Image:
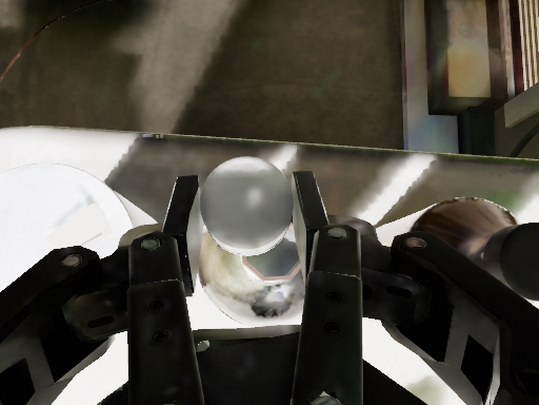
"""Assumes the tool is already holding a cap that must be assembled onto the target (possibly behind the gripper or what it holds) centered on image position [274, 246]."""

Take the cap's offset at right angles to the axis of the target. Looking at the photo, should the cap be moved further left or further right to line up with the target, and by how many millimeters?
Further right, 9.9 mm
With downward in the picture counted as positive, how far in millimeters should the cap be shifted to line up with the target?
+11.8 mm
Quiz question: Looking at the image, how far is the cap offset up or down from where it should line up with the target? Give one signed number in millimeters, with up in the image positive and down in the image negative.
+11.8 mm
